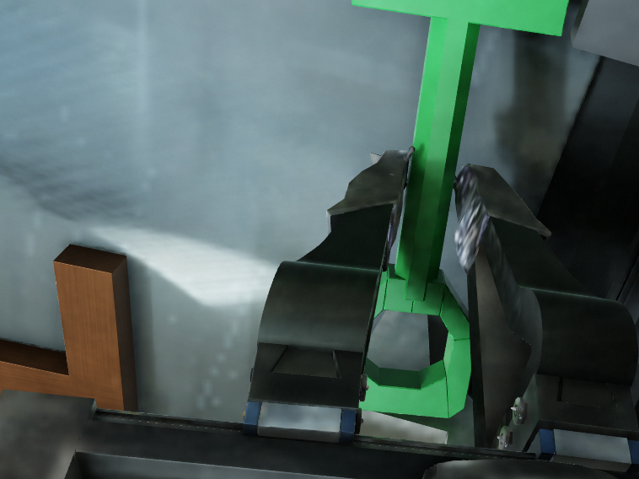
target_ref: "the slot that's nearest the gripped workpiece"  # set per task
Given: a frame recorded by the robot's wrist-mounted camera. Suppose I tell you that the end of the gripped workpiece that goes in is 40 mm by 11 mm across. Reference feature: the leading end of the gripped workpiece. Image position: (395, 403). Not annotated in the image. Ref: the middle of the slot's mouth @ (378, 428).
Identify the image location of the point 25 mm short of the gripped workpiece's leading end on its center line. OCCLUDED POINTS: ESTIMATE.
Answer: (407, 330)

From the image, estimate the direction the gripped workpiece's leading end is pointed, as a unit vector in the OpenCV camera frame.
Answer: [-0.14, 0.92, 0.36]

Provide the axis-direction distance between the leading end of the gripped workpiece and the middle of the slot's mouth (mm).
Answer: 4

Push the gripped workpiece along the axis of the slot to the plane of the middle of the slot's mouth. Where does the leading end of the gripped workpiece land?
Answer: (392, 414)

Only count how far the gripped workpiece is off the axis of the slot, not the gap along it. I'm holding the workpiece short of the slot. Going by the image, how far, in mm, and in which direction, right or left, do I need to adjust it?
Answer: 3 mm, left

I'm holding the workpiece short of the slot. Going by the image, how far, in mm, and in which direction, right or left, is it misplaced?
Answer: 3 mm, right

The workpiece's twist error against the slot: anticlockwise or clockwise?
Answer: The twist error is anticlockwise.

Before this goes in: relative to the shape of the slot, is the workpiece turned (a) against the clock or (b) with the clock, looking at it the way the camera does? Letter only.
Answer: a

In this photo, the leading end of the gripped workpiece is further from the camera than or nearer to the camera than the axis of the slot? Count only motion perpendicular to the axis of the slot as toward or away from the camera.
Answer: further

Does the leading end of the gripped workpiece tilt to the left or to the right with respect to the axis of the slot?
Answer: right

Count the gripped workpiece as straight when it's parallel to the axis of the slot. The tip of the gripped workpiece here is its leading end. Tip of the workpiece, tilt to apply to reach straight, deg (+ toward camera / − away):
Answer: -13°

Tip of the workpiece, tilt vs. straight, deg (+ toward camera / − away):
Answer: 13°

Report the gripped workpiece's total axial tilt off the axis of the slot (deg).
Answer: 15
